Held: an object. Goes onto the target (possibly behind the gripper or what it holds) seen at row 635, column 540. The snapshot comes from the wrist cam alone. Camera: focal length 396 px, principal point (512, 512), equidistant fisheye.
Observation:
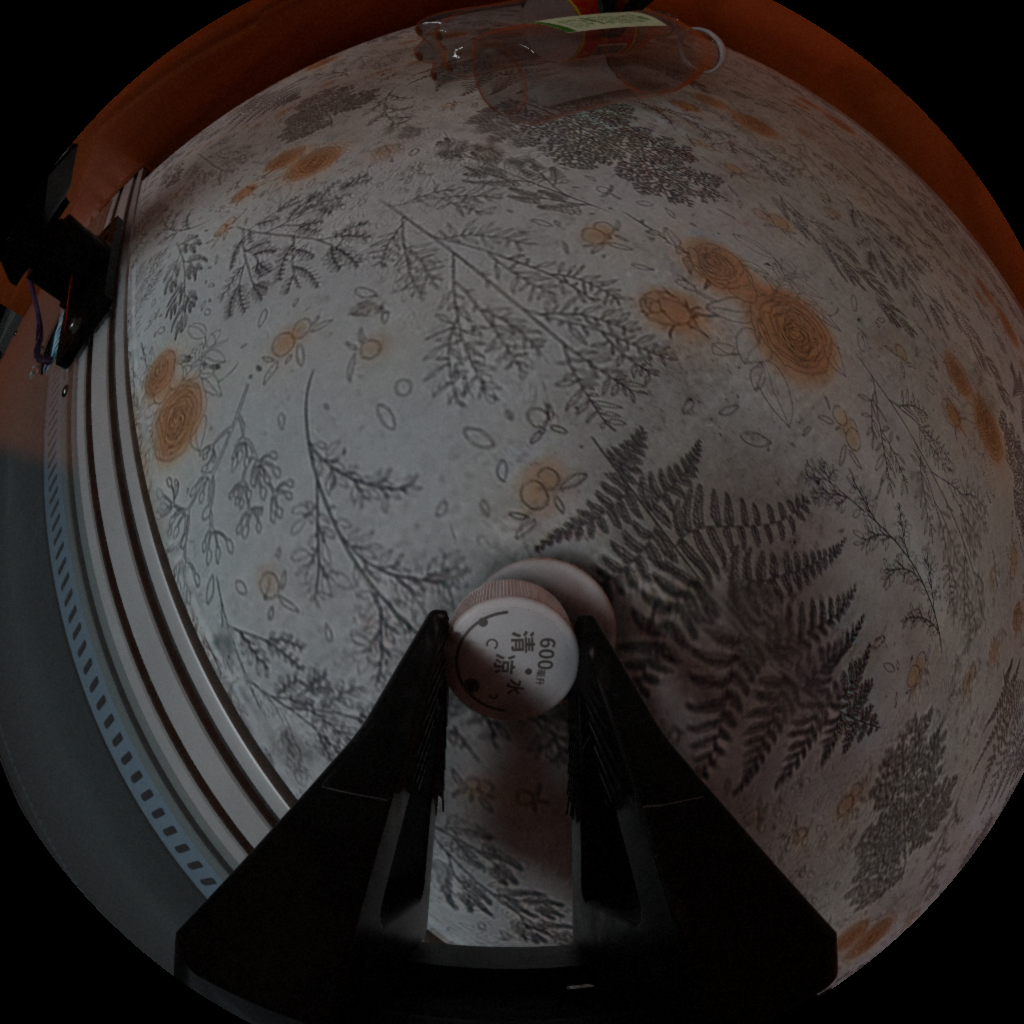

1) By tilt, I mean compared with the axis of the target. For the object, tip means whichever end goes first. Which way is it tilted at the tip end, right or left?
left
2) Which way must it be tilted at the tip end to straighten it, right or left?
right
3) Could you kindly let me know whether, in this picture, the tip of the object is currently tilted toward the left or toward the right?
The tip is tilted toward the left.
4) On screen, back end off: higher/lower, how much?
Lower, 10.0°
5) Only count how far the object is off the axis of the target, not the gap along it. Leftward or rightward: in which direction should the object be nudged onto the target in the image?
Rightward
